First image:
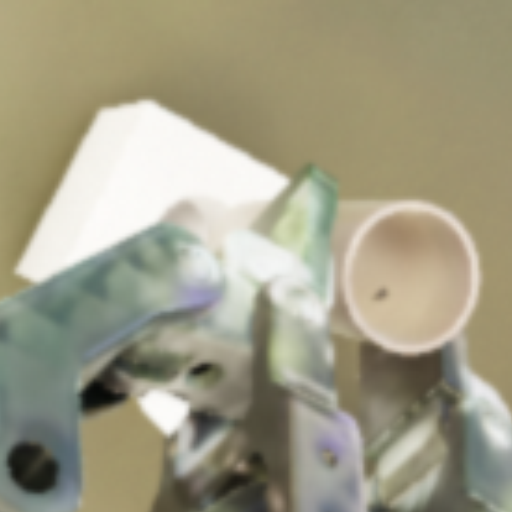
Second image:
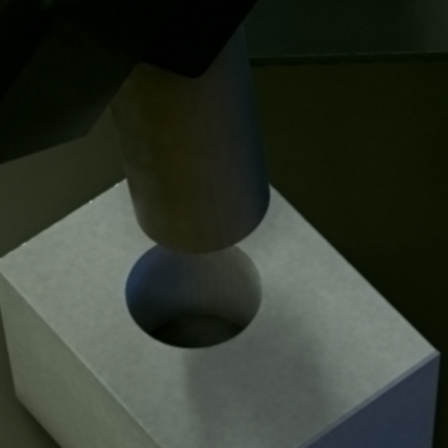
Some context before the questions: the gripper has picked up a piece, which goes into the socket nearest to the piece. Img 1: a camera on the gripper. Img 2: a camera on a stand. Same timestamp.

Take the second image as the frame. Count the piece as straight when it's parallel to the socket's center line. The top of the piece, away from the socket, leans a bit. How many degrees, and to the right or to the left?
5° to the left

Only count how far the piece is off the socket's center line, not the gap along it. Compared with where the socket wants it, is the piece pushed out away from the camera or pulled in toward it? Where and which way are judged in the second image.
Pulled in

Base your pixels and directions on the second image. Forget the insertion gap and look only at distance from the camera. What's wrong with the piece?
Too close to the camera.

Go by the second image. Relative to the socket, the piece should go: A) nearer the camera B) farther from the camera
B

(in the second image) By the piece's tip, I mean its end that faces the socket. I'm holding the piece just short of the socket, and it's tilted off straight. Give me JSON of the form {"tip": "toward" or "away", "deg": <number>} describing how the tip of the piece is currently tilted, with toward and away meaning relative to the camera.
{"tip": "toward", "deg": 4}

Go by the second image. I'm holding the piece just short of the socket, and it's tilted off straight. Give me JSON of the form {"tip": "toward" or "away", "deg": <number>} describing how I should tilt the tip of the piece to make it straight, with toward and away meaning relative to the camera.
{"tip": "away", "deg": 4}

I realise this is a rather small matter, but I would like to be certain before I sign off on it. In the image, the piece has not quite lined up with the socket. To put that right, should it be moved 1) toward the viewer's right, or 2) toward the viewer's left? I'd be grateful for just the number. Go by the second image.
2

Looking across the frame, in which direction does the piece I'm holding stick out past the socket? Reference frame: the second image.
To the right.
